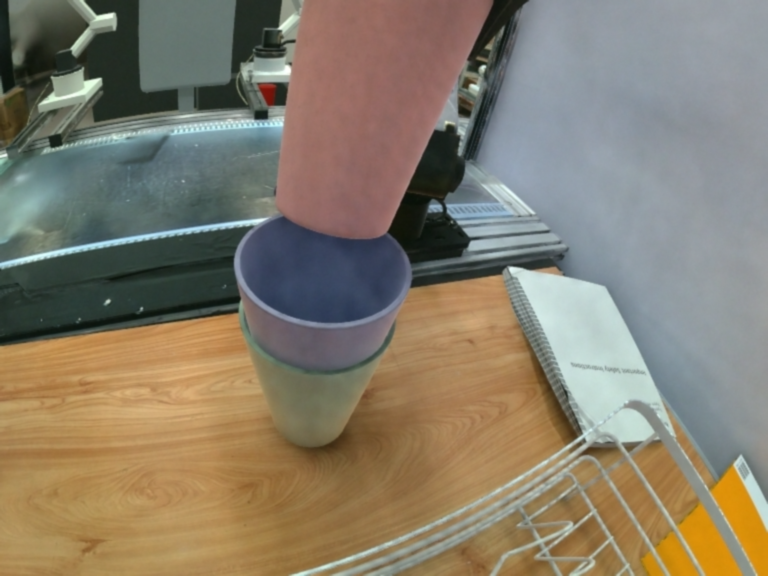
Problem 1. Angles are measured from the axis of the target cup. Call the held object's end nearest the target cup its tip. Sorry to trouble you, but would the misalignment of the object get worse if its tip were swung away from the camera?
No

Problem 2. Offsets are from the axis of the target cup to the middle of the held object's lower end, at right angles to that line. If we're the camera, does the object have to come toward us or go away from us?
toward us

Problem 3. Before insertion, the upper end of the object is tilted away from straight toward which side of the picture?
Right

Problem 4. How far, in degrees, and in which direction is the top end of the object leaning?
7° to the right

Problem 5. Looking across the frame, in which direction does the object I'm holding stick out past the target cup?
To the right.
